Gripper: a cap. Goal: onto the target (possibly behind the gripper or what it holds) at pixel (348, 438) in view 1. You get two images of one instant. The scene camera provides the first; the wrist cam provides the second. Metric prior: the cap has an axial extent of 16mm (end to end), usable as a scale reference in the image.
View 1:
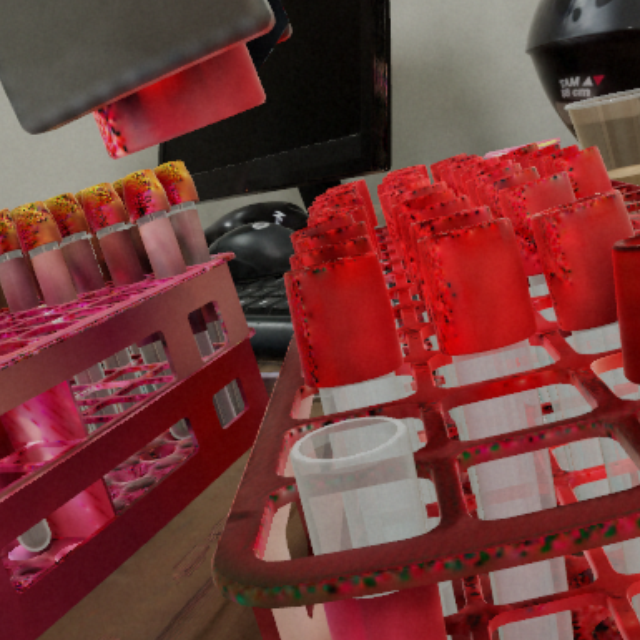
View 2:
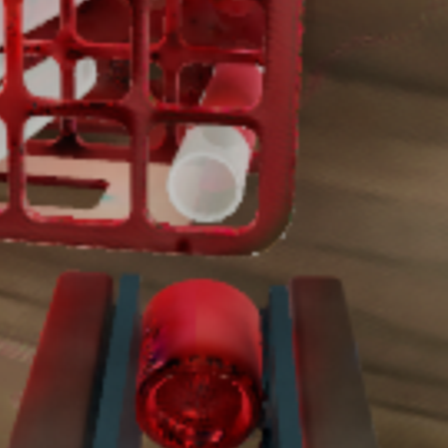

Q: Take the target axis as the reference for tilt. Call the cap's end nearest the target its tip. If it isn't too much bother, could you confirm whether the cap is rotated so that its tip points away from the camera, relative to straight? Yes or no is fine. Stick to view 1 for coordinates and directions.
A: Yes

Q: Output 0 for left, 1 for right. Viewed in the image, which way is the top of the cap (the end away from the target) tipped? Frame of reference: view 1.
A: 0

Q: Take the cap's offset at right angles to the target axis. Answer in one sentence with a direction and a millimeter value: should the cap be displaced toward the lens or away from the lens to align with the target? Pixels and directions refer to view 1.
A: It should be displaced 1.9 mm away from the lens.

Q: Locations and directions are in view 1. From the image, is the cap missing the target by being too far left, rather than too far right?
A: Yes

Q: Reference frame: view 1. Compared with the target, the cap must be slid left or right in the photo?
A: Right
